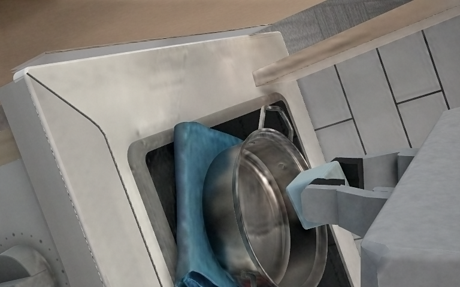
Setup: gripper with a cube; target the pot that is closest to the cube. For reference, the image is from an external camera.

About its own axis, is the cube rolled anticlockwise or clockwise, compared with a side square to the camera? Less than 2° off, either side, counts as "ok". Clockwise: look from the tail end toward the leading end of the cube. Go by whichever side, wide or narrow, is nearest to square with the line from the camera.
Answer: Anticlockwise
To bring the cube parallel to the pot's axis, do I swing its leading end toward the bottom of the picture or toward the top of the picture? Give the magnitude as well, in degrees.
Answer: 2.2° up
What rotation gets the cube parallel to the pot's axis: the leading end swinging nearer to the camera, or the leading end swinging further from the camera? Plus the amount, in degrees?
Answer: 0.1° nearer
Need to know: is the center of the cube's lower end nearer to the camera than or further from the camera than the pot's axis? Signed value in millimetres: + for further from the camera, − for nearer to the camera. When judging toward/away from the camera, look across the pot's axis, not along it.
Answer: -33.9
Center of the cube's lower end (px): (301, 200)
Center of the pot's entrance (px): (285, 210)
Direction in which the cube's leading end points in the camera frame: [-0.79, 0.30, 0.53]
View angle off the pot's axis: 60.8°
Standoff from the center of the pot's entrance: 29.4 mm
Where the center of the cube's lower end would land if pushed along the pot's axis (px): (255, 212)
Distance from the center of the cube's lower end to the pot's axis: 34.1 mm
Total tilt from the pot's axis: 2.2°
